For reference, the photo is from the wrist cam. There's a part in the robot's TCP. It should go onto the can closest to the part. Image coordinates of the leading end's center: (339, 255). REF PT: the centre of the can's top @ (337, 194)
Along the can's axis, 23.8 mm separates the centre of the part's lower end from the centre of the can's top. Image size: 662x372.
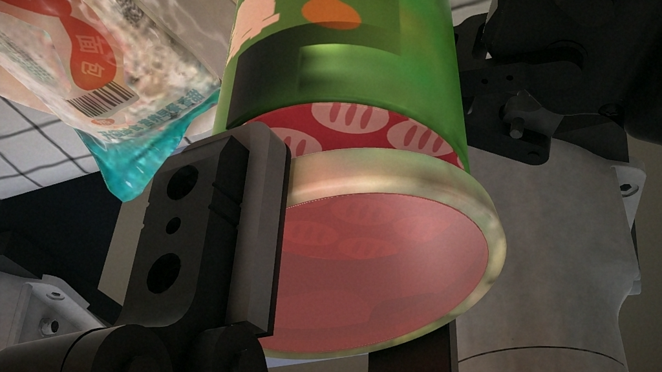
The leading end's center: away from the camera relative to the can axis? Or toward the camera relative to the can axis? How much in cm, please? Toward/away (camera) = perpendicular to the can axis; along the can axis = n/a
Toward, 1.0 cm
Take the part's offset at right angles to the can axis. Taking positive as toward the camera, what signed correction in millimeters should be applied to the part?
-10 mm
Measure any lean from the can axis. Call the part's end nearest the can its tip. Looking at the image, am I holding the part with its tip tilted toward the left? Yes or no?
Yes
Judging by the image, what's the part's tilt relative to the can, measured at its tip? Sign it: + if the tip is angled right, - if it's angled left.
-10.6°
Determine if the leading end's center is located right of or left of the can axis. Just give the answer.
Right
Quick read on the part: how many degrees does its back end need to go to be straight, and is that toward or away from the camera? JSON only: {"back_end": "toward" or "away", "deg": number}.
{"back_end": "away", "deg": 2.8}
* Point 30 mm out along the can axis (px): (332, 300)
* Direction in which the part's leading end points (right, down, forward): [-0.14, -0.77, 0.63]
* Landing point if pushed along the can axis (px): (342, 171)
